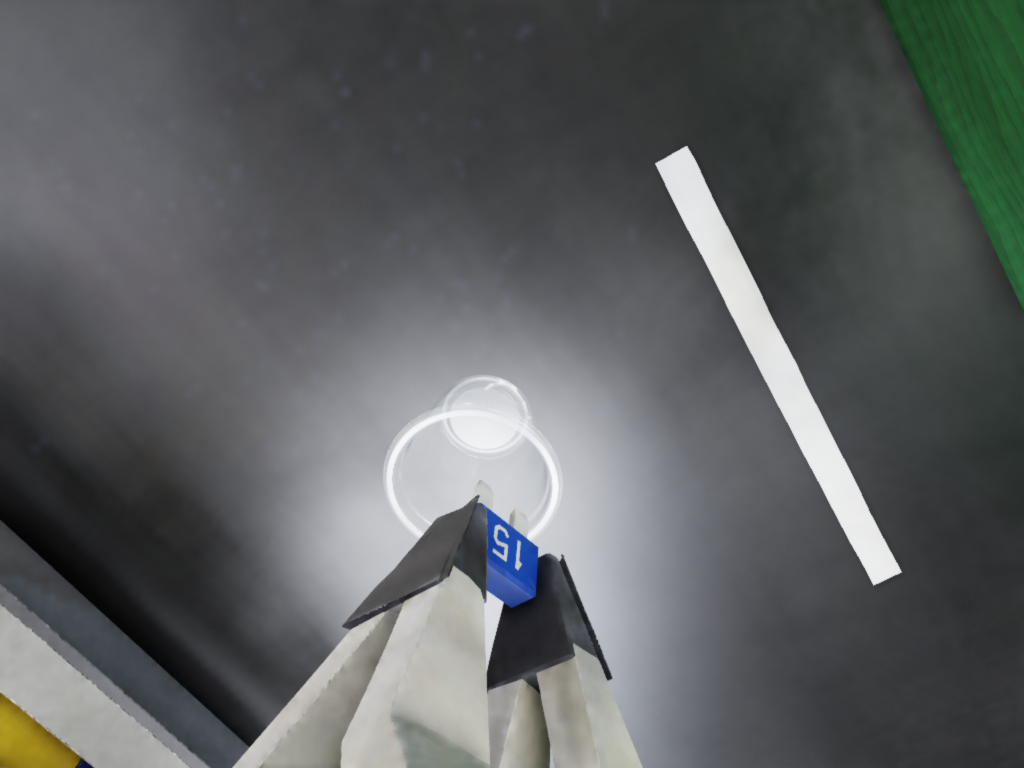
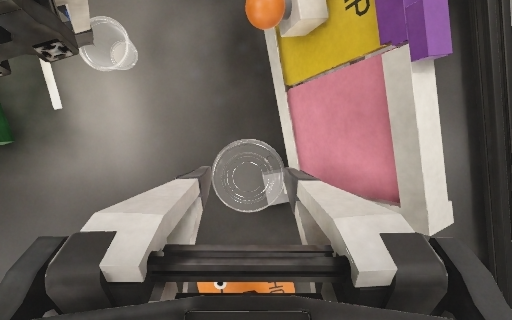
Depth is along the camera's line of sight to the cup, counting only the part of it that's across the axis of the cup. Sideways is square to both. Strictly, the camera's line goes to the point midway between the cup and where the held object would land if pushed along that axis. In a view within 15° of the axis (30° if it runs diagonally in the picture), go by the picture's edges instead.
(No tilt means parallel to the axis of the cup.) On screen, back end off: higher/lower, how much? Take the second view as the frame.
Higher, 13°

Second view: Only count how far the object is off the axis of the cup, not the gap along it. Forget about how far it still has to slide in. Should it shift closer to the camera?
Yes

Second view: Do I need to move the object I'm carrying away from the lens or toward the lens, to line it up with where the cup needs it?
I need to move it toward the lens.
